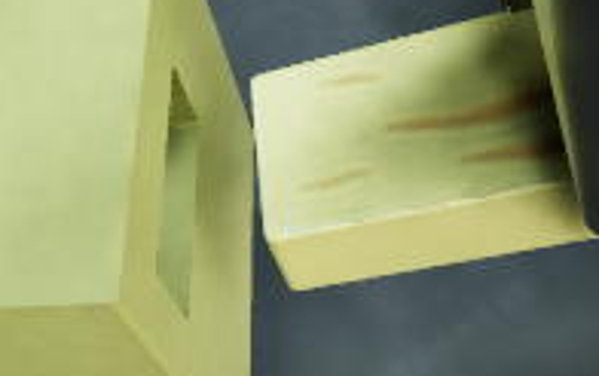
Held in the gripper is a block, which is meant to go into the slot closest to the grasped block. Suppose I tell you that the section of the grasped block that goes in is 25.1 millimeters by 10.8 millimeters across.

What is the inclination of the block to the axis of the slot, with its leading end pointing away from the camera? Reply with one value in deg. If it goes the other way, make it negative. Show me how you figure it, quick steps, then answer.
If it were straight, the block would be seen about 81° from end-on
It's seen about 81° from end-on
Its rear end leans 81 - 81 = 0°
Answer: 0
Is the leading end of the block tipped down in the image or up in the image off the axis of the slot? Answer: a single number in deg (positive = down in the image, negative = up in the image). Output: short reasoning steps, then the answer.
Leading end at x=267, y=179
30 mm back along its center line: x=536, y=120
If it were straight, that would be at x=543, y=155
The difference has a component of 36.1 px up in the image
At about 9.24 px/mm, that's 36.1 / 9.24 = 3.9 mm
Its rear end leans asin(3.9 / 30) = 7° that way, so its leading end points down in the image
Answer: 7
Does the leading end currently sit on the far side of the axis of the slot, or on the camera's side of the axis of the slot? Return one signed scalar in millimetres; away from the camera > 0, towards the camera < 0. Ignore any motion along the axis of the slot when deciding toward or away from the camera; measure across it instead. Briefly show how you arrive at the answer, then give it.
Leading end at x=267, y=179, slot at x=180, y=188
Gap along the axis ≈ 9.1 mm
Pushed straight in, it lands at x=193, y=185
Its miss has a component of 13.1 px away from the camera
Scale that way ≈ 2.11 px/mm
Offset = 13.1 / 2.11 = 6.2 mm
Answer: 6.2
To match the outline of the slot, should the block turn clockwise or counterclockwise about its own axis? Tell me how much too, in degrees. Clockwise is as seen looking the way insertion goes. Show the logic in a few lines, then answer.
Across its leading end, its midline runs from x=260, y=104 to x=276, y=268
Matched to the slot, that would run from x=257, y=96 to x=279, y=275
So it's rolled about 7° clockwise
Answer: 7° counterclockwise
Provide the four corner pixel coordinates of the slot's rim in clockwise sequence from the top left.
x=172, y=63, x=199, y=123, x=188, y=321, x=155, y=273
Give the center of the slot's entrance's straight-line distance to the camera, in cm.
9.5 cm
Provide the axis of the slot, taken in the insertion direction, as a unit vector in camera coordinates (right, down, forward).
[-0.95, 0.10, 0.29]
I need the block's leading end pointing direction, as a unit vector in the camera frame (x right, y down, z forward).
[-0.93, 0.23, 0.29]
